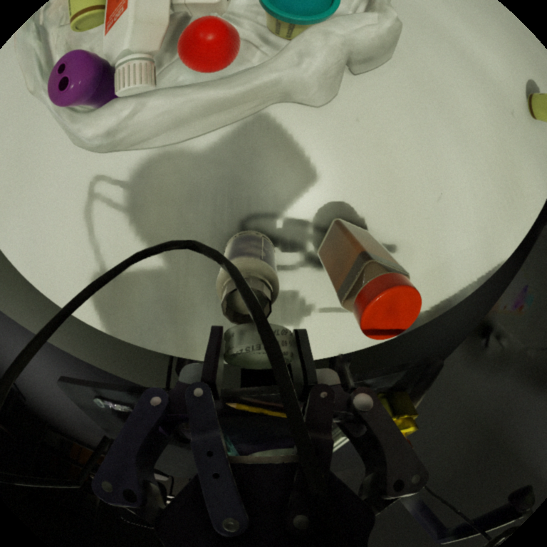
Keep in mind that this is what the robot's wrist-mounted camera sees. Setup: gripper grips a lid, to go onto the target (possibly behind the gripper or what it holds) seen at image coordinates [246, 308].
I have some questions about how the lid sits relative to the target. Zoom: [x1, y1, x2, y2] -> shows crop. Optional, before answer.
[190, 250, 320, 380]
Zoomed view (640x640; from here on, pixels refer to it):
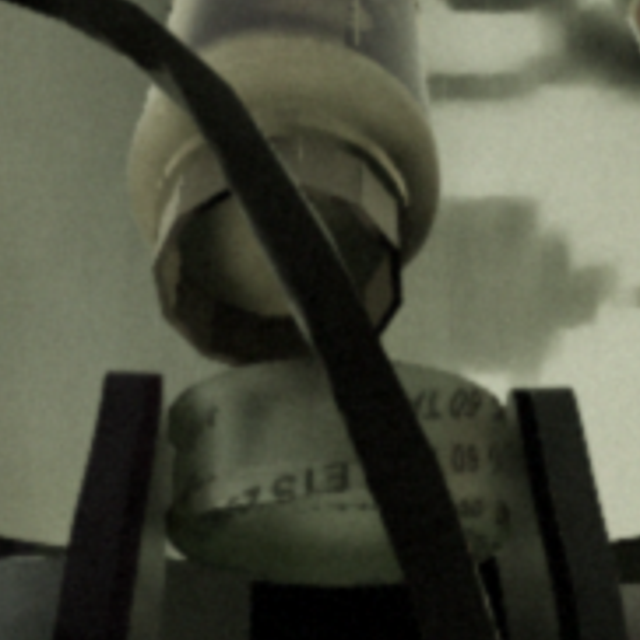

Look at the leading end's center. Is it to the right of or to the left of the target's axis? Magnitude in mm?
right, 8 mm
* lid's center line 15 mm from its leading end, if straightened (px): (338, 524)
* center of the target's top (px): (277, 286)

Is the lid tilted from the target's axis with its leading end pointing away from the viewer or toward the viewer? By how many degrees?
toward, 22.6°
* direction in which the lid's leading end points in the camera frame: [-0.03, -0.81, 0.59]
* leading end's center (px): (337, 426)

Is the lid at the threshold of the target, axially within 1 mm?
no
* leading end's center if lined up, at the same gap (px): (270, 422)

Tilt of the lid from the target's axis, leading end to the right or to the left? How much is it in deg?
left, 0.6°

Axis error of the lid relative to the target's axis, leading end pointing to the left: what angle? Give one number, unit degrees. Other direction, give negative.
+0.6
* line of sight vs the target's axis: 39.5°

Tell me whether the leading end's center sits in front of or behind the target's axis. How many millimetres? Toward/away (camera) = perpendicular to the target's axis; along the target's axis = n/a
0 mm
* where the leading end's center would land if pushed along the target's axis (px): (336, 289)
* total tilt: 22.6°
